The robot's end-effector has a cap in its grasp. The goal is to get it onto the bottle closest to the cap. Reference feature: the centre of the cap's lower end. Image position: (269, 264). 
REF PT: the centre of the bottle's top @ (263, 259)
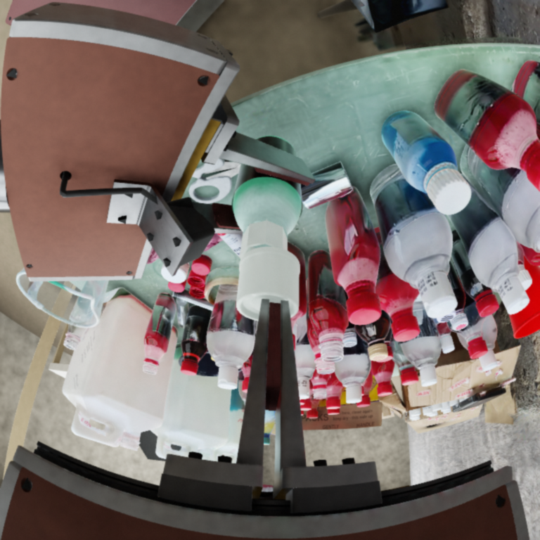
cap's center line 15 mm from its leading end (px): (268, 289)
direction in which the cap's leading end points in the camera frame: [0.04, -0.81, 0.59]
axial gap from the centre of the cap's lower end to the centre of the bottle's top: 5.3 mm
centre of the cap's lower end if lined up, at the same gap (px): (263, 266)
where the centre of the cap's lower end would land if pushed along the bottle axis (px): (270, 257)
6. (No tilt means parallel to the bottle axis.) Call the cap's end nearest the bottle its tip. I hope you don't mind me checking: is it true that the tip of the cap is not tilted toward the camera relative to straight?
No
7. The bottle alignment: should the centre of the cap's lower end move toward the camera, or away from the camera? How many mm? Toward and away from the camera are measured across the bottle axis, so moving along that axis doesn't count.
away, 1.9 mm
